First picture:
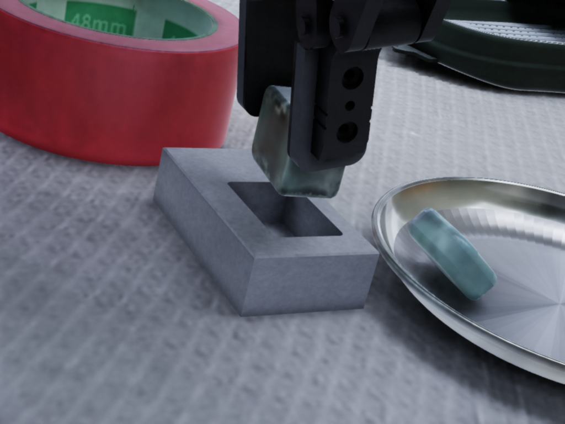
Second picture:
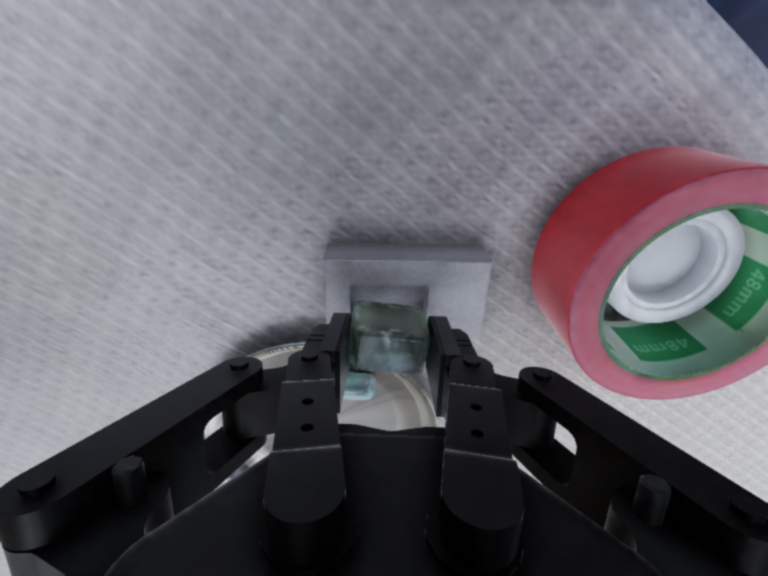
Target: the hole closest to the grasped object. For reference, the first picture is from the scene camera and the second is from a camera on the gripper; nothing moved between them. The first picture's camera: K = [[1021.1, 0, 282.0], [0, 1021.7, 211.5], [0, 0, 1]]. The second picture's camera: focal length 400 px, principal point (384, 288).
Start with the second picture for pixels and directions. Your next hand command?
Twist the grasped object 7° anticlockwise, as seen from its rear end. Then push it straight in.
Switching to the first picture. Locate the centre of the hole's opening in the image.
(283, 208)
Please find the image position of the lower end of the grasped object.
(291, 178)
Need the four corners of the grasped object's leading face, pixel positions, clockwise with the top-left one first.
(249, 156), (302, 160), (335, 201), (279, 198)
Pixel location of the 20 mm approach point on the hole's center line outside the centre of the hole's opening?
(298, 149)
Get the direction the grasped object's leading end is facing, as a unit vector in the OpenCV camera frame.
[-0.22, 0.88, 0.42]
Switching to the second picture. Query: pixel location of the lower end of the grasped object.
(387, 319)
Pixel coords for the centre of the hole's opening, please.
(387, 307)
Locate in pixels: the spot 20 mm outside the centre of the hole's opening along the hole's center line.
(388, 332)
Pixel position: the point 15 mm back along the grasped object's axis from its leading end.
(387, 339)
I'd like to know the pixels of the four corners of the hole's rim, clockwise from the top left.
(347, 284), (429, 284), (425, 329), (348, 329)
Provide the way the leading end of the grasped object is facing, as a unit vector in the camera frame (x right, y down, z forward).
[0.00, -0.47, 0.88]
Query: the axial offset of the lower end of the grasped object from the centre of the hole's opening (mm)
10.3
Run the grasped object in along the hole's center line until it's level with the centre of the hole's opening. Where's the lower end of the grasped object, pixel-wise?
(387, 307)
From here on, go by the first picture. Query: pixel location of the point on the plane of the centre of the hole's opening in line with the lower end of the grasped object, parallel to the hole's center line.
(284, 208)
